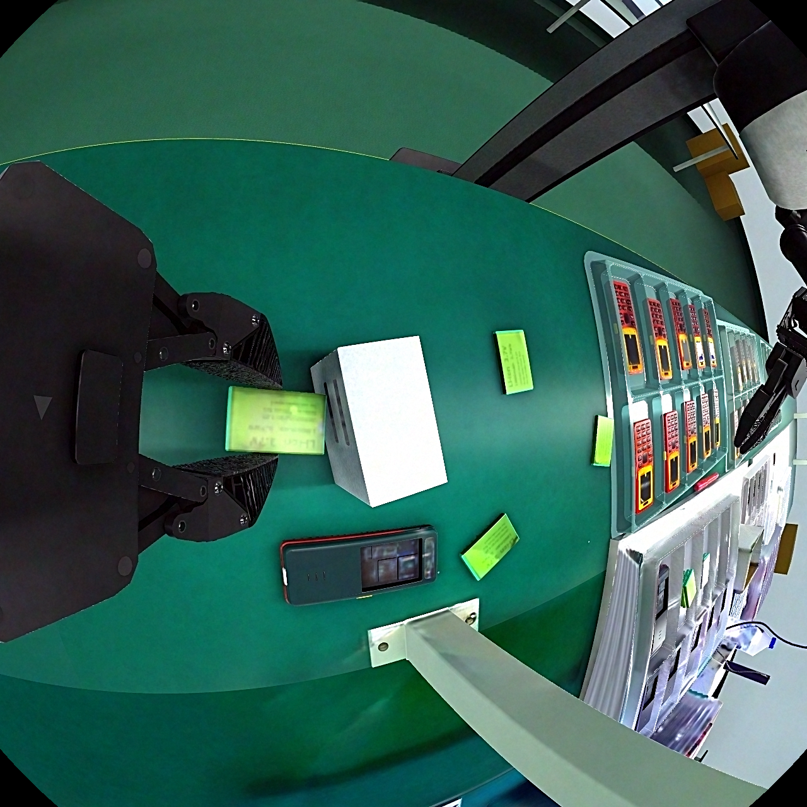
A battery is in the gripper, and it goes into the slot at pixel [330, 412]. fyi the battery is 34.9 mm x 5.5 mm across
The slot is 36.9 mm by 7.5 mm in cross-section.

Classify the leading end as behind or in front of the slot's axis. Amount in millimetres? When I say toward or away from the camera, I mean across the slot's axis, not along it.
Can't tell exactly from this view: somewhere between 10 mm in front and 1 mm behind. I'd look again from closer, or from another side.
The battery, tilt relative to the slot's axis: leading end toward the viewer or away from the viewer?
away
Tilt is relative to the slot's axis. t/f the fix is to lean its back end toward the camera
false
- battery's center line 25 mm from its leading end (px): [281, 422]
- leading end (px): [324, 424]
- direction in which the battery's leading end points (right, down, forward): [0.88, 0.08, 0.48]
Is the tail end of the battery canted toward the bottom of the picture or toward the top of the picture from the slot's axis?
up
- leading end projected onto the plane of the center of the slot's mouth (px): [335, 422]
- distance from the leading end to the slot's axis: 9 mm
